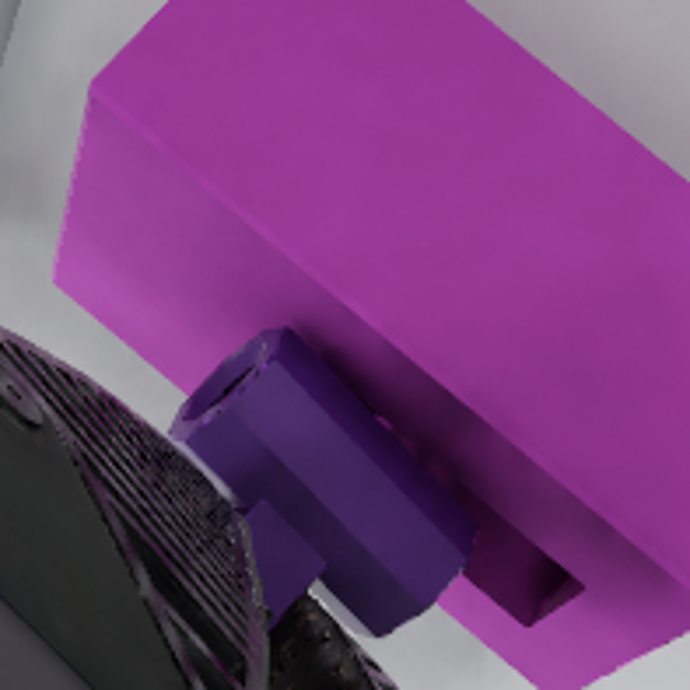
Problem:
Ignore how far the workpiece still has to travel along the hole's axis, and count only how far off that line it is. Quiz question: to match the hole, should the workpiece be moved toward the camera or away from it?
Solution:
Away from it
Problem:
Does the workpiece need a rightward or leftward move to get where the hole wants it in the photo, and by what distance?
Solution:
Rightward, 7.7 mm
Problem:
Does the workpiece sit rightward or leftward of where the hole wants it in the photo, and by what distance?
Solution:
Leftward, 7.7 mm
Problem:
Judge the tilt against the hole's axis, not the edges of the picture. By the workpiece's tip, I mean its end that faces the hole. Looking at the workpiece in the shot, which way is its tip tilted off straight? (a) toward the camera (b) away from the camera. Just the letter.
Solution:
a
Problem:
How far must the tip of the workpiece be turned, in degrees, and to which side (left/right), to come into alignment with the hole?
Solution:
2 degrees, left
